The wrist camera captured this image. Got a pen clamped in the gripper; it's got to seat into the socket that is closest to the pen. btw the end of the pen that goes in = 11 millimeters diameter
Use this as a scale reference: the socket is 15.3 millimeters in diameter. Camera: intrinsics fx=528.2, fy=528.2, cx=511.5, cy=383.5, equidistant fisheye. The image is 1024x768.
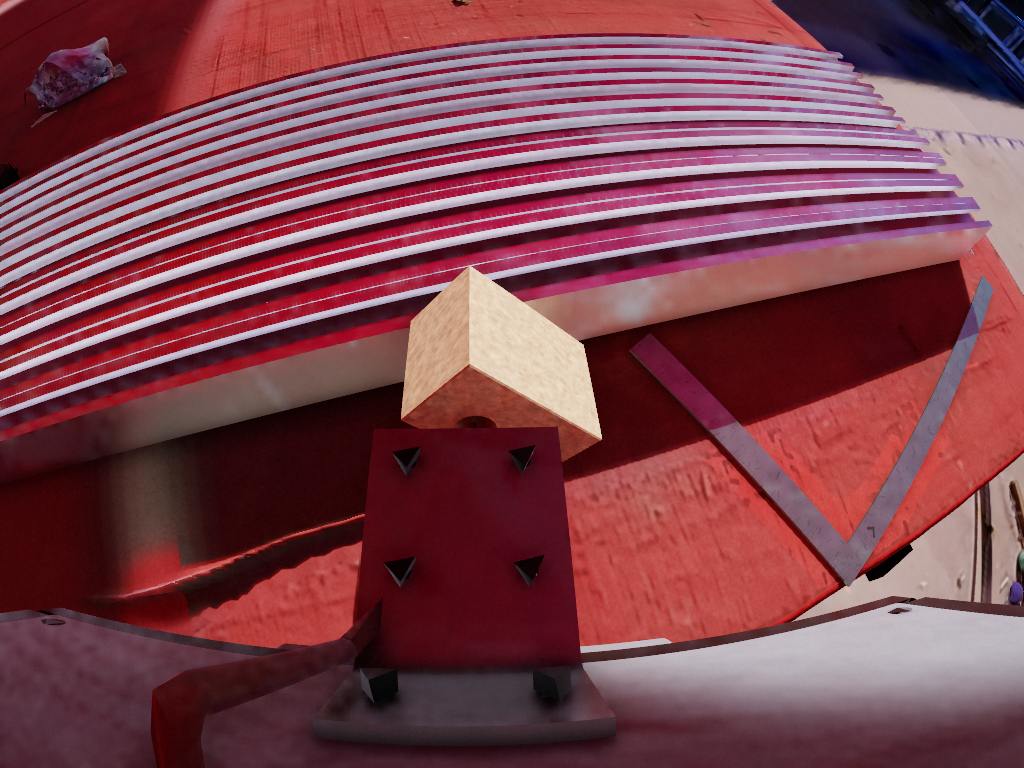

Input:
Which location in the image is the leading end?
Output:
x=474, y=421
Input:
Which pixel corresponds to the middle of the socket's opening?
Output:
x=475, y=428
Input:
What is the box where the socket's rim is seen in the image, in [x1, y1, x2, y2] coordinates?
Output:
[453, 415, 496, 441]
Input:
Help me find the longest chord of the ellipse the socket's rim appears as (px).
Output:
43 px
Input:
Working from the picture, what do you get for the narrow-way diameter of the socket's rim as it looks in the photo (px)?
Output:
25 px
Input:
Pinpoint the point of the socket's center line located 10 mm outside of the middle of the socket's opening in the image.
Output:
x=475, y=452
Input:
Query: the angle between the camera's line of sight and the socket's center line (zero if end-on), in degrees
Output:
54°
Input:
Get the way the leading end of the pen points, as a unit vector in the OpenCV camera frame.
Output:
[-0.04, -0.88, 0.47]
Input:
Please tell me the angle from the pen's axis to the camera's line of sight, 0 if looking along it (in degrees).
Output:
66°
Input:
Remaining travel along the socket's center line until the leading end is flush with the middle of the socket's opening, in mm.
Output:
1.2 mm
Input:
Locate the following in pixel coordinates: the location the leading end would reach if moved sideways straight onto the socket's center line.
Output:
x=475, y=431
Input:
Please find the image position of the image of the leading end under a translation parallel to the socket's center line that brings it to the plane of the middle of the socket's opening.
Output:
x=474, y=418
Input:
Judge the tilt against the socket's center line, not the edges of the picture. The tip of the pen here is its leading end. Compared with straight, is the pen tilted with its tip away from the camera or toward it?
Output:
It's tilted with its tip toward the camera.
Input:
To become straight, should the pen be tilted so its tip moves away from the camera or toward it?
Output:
It should be tilted so its tip moves away from the camera.
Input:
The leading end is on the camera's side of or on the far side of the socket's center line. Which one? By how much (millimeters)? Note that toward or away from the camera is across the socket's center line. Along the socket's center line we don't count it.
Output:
camera's side, 6.0 mm
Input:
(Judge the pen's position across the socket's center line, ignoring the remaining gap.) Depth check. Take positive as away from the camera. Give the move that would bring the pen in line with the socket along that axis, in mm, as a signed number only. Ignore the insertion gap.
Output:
+6.0
